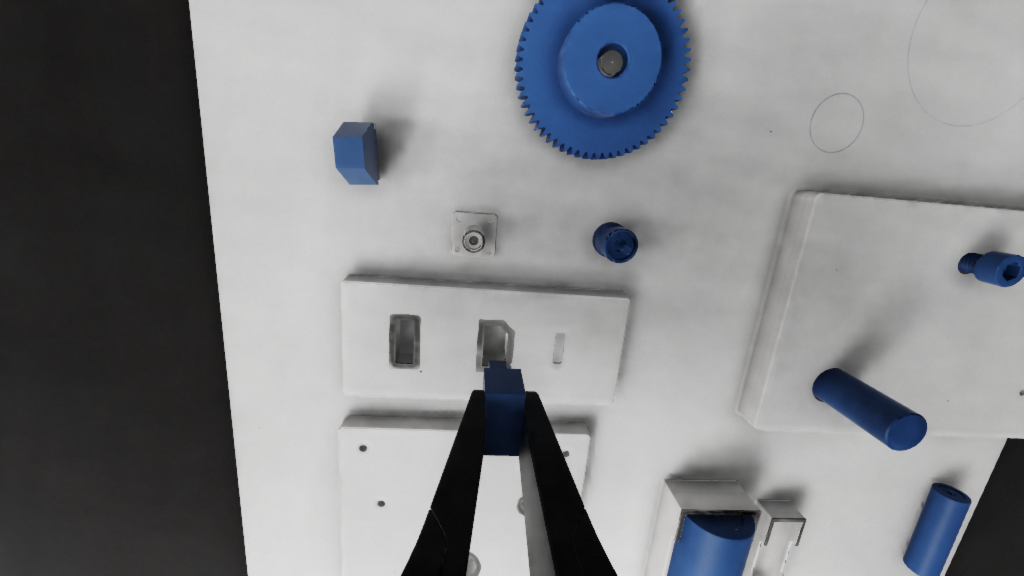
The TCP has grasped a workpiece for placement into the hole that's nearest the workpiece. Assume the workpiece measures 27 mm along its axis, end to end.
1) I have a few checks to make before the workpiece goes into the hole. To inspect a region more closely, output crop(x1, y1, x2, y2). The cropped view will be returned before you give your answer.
crop(410, 280, 570, 440)
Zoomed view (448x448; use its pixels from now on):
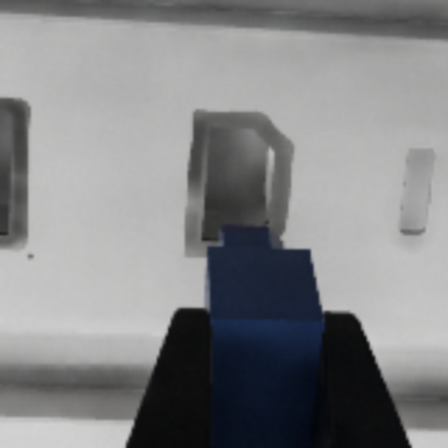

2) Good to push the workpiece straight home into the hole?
No. Move the workpiece 2 mm toward the viewer. Then slide it straight in.
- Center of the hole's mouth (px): (238, 186)
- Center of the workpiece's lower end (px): (248, 285)
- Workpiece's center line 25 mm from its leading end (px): (259, 398)
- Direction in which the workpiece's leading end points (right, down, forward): [-0.08, -0.28, 0.96]
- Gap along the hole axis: 27 mm
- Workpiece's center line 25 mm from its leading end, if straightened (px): (258, 398)
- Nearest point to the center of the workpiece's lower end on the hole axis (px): (246, 274)
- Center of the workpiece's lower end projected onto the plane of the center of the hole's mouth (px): (240, 196)
